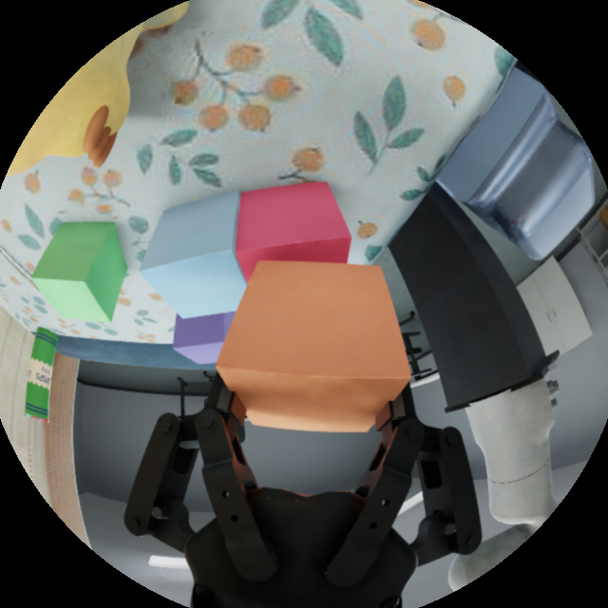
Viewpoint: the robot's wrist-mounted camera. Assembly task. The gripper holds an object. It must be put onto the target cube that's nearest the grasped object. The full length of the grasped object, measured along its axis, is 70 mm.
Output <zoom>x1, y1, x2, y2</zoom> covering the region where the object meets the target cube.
<zoom>180, 180, 460, 460</zoom>
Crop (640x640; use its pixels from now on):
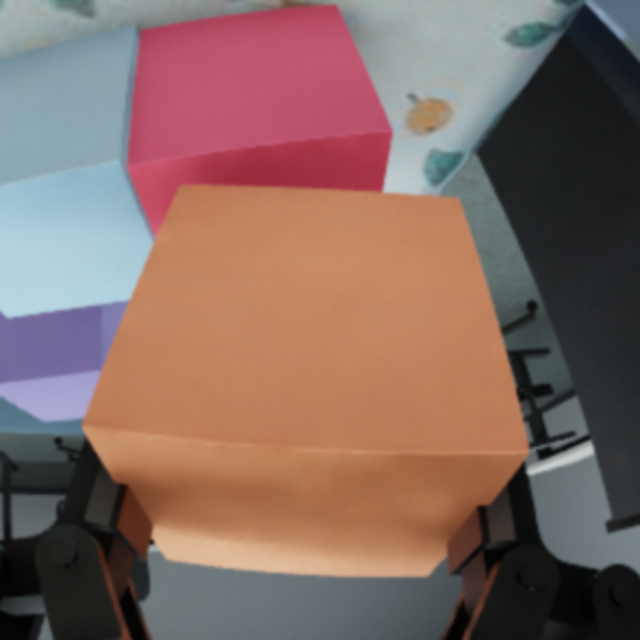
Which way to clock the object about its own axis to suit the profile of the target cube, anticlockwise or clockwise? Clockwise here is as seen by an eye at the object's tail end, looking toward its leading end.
anticlockwise
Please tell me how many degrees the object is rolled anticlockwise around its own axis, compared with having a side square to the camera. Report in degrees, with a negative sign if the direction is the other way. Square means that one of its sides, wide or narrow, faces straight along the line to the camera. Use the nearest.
0
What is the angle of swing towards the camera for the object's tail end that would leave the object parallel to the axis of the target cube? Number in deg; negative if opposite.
-19
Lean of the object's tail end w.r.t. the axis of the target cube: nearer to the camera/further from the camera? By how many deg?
19 degrees nearer
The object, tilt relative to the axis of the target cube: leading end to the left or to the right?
right
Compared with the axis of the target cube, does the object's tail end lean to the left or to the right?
left
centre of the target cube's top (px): (269, 227)
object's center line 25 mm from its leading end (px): (310, 360)
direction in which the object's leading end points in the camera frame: [0.08, -0.68, 0.73]
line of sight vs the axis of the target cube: 53 degrees
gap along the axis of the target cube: 24.6 mm
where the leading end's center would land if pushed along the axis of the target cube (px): (300, 224)
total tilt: 21 degrees
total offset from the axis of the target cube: 9.9 mm
